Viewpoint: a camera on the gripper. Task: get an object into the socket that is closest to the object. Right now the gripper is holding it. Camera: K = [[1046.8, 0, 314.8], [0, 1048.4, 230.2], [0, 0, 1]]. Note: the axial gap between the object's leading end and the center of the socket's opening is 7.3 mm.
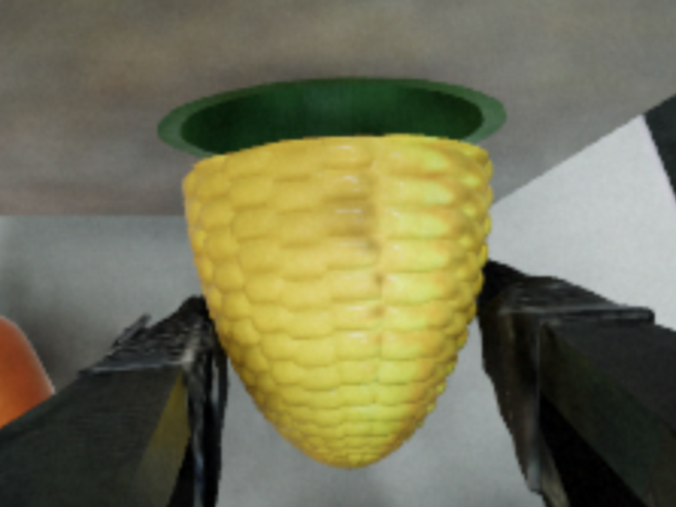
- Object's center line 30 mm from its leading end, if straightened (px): [344, 402]
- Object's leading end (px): [336, 172]
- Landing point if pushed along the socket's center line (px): [334, 119]
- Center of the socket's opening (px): [331, 129]
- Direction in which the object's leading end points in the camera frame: [-0.05, -0.98, 0.17]
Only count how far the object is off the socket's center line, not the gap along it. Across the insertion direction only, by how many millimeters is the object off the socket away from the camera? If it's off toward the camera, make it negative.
-5.4 mm
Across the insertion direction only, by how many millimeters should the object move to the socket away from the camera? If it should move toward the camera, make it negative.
+5.4 mm
